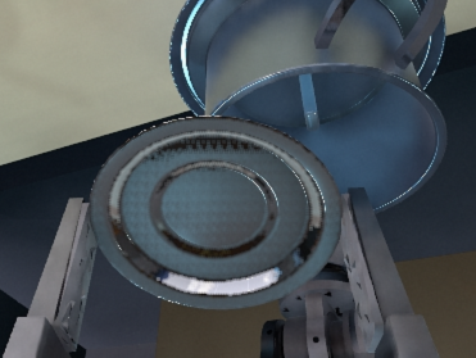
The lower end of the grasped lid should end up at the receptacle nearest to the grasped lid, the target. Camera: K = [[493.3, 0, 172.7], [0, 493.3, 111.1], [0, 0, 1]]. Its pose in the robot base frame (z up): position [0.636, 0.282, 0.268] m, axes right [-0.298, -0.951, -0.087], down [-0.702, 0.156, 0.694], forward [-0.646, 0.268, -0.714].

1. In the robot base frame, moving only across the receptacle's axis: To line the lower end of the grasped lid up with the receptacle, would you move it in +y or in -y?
-y
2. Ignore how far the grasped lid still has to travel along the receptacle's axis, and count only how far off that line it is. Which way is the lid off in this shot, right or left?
It's off to the left.
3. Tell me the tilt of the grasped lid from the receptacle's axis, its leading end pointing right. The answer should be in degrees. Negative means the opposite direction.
-2
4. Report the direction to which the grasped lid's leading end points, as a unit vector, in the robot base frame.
[-0.24, 0.07, -0.97]
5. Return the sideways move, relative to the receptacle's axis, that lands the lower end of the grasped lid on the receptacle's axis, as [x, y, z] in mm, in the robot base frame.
[6.5, -32.2, 0.0]
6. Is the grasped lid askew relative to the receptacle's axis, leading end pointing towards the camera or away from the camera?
Away
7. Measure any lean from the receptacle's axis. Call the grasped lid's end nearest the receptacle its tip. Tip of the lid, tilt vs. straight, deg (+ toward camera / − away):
-14°
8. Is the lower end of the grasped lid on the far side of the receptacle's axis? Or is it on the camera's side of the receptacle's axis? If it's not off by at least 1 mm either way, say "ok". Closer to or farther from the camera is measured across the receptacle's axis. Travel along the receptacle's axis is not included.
Far side
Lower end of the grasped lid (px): (213, 208)
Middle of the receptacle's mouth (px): (315, 158)
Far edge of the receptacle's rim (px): (311, 221)
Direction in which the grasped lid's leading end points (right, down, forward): [0.09, -0.49, 0.87]
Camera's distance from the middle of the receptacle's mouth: 15.1 cm
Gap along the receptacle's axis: 9.0 mm
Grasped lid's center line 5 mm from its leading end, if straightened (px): (212, 222)
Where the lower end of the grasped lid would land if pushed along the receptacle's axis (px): (214, 184)
